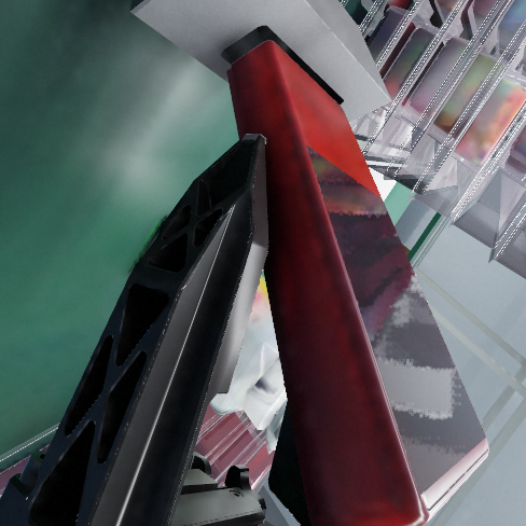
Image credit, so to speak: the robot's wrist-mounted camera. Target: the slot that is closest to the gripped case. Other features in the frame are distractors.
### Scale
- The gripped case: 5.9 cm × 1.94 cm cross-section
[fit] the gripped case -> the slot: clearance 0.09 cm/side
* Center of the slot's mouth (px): (288,80)
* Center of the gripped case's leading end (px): (290,87)
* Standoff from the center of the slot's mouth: 3.5 mm
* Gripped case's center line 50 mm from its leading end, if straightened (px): (317,206)
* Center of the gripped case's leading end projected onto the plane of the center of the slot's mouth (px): (288,80)
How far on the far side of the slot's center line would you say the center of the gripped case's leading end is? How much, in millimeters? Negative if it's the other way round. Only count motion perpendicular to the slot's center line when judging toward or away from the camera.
0.3
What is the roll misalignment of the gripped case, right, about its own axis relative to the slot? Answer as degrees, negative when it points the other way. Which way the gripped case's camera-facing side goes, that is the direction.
1
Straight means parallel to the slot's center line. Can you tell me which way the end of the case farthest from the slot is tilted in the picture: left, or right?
Right
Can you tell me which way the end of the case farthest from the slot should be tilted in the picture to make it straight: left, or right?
Left
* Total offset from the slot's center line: 0.3 mm
